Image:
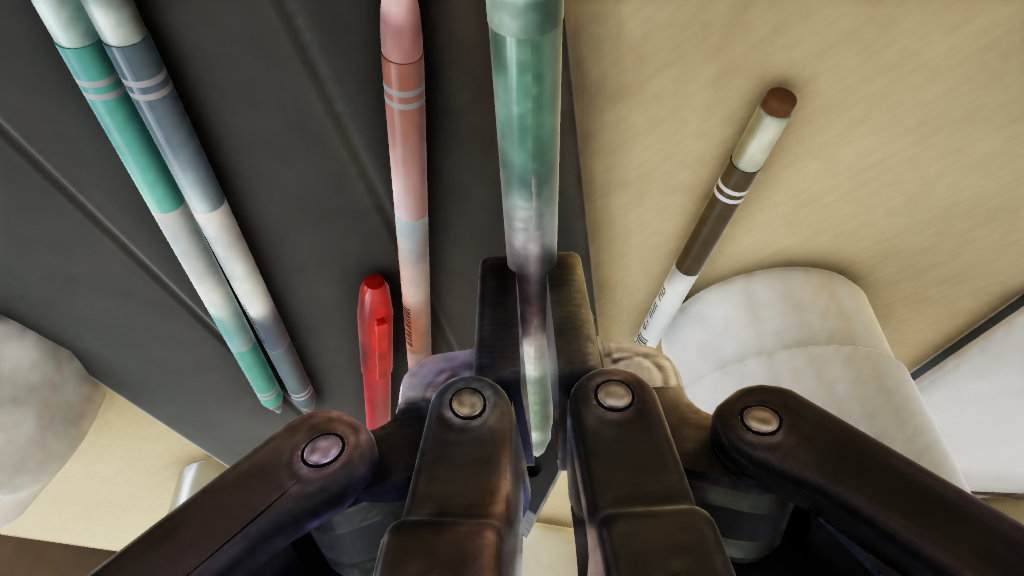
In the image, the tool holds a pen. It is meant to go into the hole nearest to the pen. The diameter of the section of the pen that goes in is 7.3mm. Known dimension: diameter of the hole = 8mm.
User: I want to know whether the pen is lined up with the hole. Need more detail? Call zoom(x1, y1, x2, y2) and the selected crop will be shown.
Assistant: zoom(480, 390, 600, 510)
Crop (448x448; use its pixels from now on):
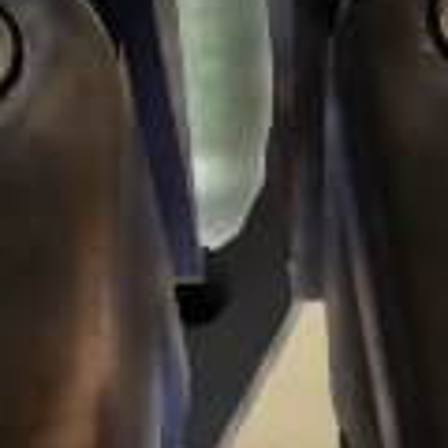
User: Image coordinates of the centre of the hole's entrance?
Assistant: x=188, y=283
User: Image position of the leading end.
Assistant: x=213, y=240
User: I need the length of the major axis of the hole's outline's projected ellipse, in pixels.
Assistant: 88
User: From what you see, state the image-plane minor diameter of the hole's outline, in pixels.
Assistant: 83
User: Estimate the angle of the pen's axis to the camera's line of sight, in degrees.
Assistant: 21
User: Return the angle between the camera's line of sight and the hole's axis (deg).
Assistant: 21
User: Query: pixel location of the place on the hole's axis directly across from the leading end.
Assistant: x=210, y=210
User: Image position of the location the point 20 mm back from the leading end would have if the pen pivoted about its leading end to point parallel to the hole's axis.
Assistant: x=242, y=145
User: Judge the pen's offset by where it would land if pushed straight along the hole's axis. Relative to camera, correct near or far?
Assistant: Far
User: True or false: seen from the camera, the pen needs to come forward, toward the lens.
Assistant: False
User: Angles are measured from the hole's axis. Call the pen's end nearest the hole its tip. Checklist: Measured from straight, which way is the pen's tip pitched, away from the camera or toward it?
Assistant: The tip is pitched 3° away from the camera.
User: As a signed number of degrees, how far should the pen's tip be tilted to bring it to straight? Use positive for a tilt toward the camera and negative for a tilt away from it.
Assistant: +3°
